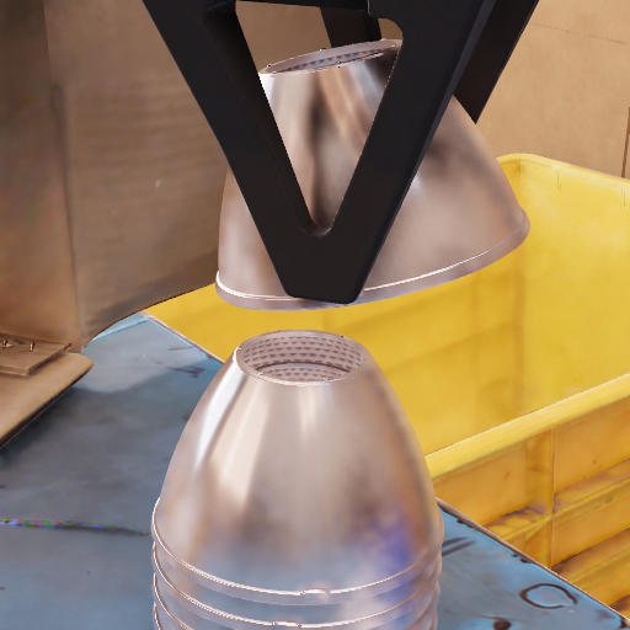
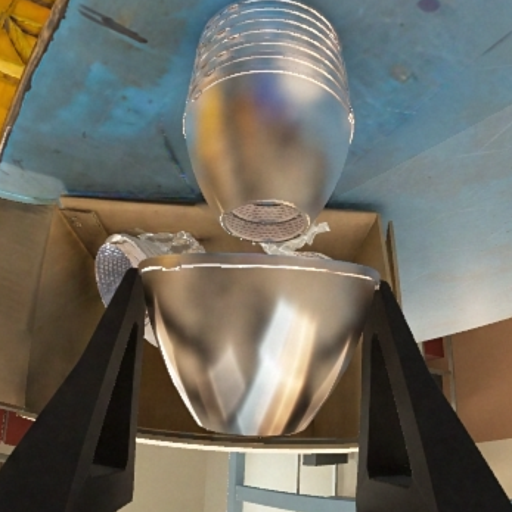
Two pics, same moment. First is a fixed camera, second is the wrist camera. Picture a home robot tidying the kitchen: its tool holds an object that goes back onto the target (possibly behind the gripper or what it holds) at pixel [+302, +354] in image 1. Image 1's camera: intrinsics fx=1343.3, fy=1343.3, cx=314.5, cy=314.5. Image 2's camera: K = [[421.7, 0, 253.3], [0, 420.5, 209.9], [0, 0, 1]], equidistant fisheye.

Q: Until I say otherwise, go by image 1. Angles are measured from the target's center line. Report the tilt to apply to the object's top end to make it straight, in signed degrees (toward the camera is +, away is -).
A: +4°
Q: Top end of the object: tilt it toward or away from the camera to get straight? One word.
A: toward
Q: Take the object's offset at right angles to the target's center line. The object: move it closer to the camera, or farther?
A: Farther
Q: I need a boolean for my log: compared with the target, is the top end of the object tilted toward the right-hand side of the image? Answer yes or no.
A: no
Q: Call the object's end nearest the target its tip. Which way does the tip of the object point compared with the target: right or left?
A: Right
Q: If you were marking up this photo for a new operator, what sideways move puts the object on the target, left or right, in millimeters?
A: Left, 14.9 mm
